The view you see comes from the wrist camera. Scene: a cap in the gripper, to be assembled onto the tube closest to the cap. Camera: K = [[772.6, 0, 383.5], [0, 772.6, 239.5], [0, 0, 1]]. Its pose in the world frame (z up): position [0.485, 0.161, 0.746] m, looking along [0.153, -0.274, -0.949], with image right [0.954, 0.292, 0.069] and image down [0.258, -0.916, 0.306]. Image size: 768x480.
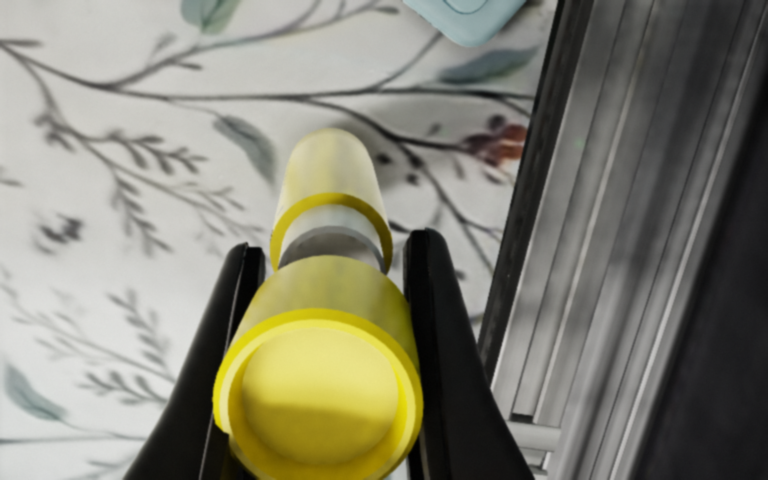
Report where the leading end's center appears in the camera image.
(329,337)

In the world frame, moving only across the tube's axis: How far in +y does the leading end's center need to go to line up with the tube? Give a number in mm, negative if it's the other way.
0

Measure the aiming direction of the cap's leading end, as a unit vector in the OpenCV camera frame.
[0.00, -0.27, 0.96]

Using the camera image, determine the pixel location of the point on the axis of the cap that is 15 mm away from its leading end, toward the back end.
(322,383)

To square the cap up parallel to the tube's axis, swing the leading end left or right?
Left

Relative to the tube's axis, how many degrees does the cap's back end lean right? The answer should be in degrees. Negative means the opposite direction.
-4

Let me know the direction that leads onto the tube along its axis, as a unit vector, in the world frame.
[0.00, 0.00, -1.00]

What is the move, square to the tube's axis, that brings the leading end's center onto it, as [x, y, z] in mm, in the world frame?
[0.5, 0.1, 0.0]

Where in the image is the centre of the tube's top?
(332,279)

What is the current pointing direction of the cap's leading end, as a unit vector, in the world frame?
[0.07, -0.02, -1.00]

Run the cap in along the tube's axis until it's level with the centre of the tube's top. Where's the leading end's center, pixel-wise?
(329,279)

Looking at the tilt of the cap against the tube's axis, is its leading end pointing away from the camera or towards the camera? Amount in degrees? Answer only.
2 degrees away

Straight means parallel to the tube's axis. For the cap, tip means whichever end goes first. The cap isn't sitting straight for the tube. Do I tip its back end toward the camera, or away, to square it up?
Away

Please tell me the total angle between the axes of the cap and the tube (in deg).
4
